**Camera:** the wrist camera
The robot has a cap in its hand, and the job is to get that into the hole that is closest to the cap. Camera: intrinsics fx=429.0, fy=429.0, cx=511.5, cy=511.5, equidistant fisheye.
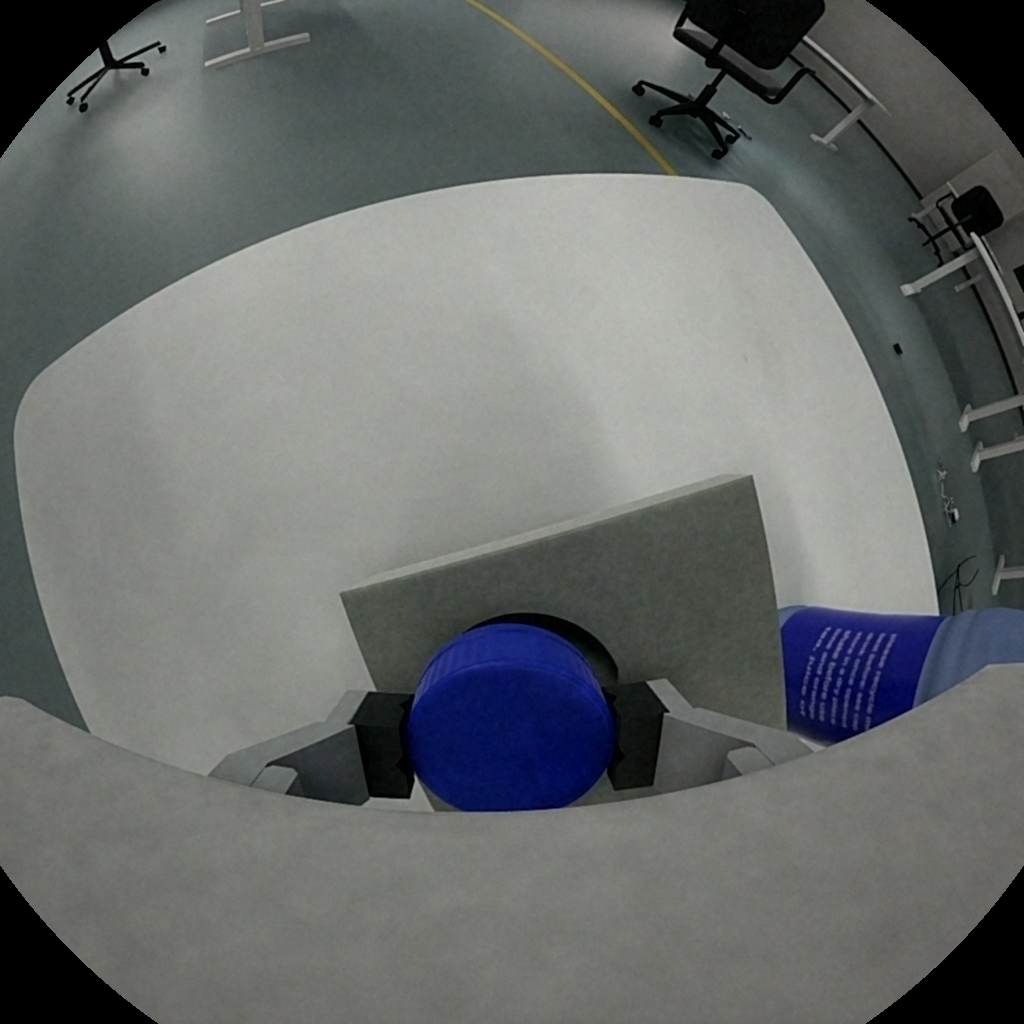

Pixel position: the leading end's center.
[508, 706]

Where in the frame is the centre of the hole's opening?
[527, 700]

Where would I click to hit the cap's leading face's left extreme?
[418, 691]

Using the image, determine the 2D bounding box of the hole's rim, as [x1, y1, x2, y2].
[436, 612, 623, 771]

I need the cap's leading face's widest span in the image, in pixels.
180 px

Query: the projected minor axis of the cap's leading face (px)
150 px

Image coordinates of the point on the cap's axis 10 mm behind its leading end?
[509, 730]

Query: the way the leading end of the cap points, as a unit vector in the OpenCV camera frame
[-0.03, -0.08, 1.00]

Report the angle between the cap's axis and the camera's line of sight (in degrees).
30°

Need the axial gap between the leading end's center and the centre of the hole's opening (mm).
6.2 mm

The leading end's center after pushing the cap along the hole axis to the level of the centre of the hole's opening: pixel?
[511, 692]

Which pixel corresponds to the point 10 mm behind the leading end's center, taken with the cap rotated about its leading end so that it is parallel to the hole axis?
[502, 730]

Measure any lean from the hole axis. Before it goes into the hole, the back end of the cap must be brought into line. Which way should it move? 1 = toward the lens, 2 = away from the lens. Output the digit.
2

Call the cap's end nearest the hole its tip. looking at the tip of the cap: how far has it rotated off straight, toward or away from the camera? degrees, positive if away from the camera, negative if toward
+2°

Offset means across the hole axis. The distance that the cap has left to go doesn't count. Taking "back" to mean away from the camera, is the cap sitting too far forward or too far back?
too far forward

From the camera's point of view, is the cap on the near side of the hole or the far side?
The near side.

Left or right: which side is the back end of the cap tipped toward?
Right

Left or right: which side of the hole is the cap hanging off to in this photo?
left

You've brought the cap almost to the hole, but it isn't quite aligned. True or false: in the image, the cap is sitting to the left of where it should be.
True
